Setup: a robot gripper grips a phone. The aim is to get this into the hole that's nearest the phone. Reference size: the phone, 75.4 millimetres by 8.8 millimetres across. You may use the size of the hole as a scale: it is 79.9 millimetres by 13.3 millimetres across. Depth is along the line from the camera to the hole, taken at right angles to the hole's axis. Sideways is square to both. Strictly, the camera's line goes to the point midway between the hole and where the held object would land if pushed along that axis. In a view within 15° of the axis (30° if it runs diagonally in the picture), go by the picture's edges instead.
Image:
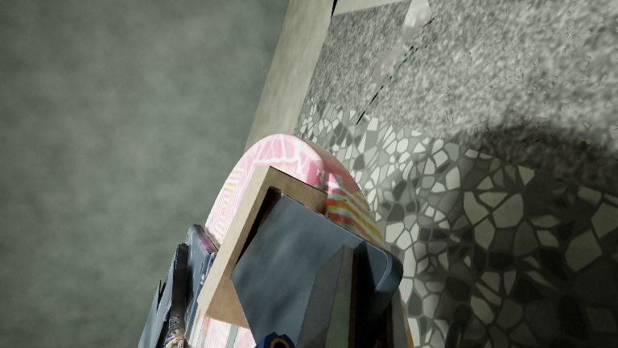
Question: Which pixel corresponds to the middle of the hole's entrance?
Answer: (257, 234)
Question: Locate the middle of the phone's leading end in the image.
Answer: (260, 236)
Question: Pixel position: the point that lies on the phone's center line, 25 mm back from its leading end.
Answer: (267, 245)
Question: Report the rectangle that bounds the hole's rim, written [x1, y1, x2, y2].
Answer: [228, 184, 284, 285]
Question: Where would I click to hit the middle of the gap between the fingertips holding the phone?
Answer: (355, 279)
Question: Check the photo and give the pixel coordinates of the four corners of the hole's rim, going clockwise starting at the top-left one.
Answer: (270, 184), (284, 191), (244, 285), (228, 280)
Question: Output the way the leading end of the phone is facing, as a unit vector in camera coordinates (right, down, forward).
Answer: [-0.33, -0.10, 0.94]
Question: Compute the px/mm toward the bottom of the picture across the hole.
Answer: 1.3
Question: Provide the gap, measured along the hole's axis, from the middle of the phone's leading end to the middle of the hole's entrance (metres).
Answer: 0.0083
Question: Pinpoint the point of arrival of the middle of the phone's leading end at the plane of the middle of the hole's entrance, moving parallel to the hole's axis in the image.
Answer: (257, 234)
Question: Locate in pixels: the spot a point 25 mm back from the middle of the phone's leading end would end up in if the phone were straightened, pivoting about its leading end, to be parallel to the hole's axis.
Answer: (270, 241)
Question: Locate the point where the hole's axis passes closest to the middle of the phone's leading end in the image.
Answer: (260, 236)
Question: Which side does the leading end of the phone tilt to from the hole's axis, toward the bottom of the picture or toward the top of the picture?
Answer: Up
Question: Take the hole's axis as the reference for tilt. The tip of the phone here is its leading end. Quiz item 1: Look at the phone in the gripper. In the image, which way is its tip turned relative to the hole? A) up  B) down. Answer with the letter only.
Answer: A
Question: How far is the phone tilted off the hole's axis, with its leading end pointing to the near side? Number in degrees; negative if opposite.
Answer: -1
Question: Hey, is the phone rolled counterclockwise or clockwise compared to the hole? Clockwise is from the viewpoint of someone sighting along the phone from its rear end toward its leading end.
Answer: Clockwise
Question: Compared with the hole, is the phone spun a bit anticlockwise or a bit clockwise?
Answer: clockwise
